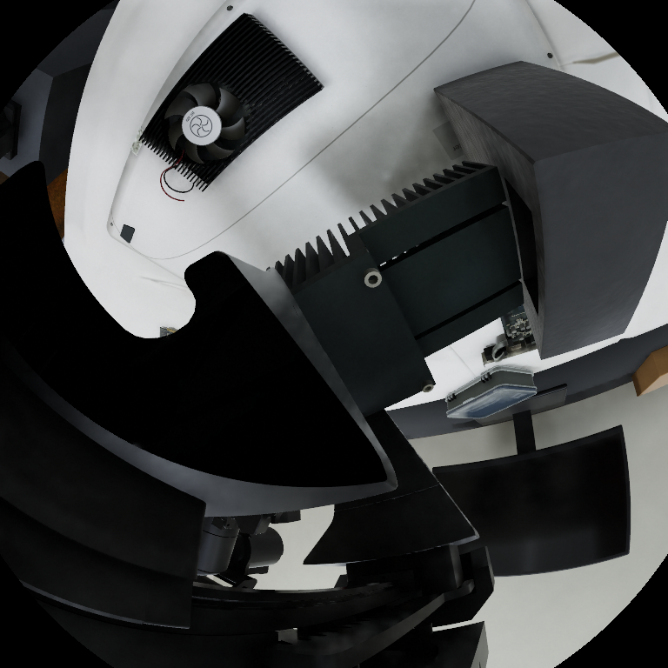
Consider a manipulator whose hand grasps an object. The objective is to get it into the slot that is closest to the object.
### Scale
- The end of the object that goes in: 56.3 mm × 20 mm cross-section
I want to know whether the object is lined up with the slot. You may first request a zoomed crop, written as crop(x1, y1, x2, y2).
crop(320, 50, 610, 340)
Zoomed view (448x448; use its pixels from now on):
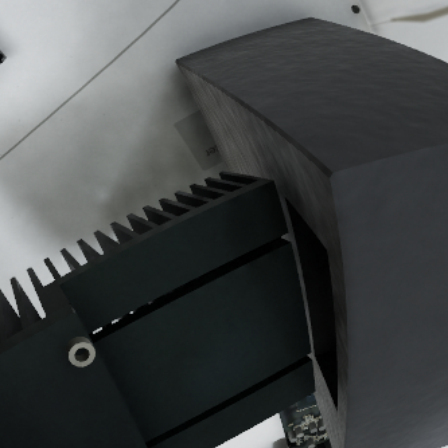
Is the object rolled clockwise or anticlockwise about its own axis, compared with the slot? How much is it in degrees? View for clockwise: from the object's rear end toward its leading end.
13° anticlockwise
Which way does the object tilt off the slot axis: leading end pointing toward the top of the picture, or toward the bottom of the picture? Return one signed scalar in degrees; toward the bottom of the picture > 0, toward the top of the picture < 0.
-8
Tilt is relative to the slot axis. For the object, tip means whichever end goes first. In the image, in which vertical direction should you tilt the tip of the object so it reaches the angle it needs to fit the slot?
Down
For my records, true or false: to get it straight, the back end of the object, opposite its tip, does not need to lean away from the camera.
False
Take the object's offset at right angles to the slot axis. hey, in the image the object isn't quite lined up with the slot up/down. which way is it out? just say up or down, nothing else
up
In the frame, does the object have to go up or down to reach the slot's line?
It has to go down in the frame.
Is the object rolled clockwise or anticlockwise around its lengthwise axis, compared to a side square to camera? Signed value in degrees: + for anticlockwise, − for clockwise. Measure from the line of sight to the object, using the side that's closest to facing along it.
-33
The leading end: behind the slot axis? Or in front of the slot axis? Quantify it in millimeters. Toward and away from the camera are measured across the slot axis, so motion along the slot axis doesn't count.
0.4 mm in front
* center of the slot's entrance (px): (320, 316)
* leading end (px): (278, 284)
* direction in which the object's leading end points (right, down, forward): [0.86, -0.45, -0.24]
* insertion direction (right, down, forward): [0.81, -0.26, -0.52]
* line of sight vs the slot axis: 78°
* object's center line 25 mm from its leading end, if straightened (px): (186, 316)
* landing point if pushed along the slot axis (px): (306, 275)
